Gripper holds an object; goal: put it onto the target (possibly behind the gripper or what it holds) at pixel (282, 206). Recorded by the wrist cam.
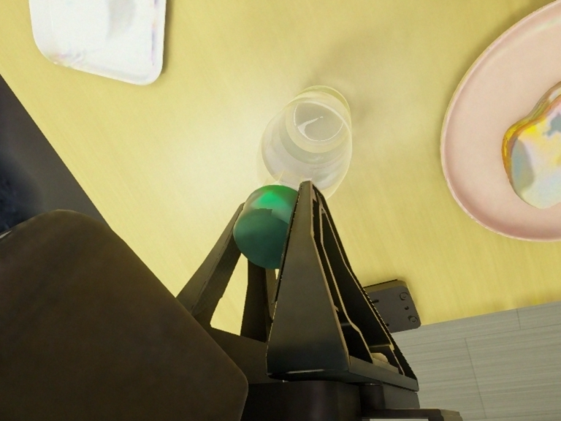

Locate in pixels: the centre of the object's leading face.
(279, 216)
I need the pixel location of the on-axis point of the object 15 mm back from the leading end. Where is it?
(270, 238)
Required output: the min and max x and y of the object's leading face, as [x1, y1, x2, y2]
[244, 184, 315, 245]
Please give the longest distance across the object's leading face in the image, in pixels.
73 px
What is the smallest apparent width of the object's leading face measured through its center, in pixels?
58 px
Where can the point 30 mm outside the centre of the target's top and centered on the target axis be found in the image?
(268, 241)
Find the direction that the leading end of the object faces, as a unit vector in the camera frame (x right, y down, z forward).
[0.22, -0.55, 0.80]
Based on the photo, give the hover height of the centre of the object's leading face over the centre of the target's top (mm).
5.2 mm
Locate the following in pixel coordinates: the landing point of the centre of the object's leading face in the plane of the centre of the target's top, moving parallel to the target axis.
(281, 211)
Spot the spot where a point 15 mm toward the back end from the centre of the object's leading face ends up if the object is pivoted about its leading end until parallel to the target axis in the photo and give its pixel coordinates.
(272, 233)
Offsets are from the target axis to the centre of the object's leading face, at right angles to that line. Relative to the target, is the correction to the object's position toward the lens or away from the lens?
Toward the lens
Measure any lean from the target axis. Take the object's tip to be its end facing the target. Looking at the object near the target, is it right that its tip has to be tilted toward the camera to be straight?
No
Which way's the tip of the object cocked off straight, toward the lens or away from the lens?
Toward
